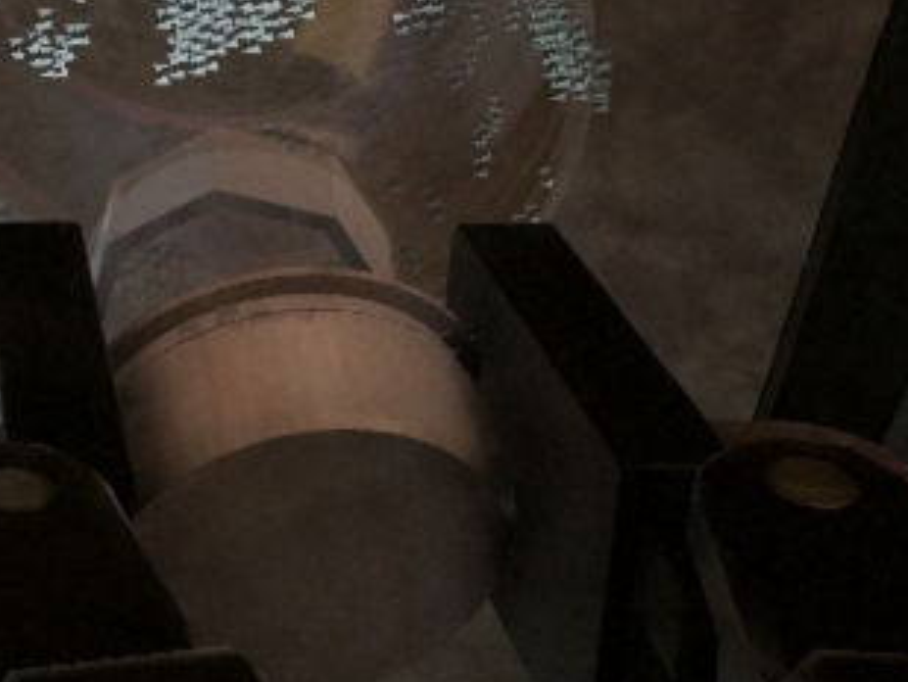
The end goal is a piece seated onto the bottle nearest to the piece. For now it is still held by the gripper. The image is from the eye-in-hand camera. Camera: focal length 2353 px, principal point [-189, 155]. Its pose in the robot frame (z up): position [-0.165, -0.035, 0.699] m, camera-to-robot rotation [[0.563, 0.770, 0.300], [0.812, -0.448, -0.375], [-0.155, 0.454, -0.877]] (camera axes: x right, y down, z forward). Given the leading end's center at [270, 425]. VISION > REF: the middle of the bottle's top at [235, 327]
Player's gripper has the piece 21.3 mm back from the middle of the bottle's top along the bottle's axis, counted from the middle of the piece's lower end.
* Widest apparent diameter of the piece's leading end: 439 px
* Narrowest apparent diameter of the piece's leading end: 297 px
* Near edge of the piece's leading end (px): [277, 261]
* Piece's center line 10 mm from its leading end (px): [301, 530]
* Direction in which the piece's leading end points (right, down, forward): [-0.06, -0.62, 0.79]
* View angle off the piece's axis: 47 deg
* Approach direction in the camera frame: [0.15, -0.45, 0.88]
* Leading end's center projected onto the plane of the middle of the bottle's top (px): [265, 274]
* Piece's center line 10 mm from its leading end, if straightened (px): [272, 508]

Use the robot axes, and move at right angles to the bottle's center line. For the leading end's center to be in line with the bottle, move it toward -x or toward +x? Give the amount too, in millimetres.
3.1 mm +x

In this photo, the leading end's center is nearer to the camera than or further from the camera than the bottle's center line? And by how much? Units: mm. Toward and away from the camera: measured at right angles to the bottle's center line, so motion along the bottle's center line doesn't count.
4.9 mm nearer

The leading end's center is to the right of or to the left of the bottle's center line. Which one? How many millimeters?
2.4 mm right

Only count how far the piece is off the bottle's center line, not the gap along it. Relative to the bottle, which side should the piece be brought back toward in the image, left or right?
Left

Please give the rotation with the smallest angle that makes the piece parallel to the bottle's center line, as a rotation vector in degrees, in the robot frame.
[4, -16, 0]

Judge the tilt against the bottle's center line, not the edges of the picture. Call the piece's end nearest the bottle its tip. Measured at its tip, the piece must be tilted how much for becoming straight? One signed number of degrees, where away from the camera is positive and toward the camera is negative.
+12°

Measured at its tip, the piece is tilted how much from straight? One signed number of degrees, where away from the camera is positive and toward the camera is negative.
-12°

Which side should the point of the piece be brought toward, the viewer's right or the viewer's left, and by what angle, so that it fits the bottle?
The viewer's right, 11°

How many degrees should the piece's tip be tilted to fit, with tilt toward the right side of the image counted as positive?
11°

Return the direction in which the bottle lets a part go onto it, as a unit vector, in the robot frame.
[0.00, 0.00, -1.00]

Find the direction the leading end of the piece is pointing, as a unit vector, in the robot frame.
[-0.27, -0.07, -0.96]

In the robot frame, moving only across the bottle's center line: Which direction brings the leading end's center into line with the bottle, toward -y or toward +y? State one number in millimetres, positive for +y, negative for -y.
-4.5
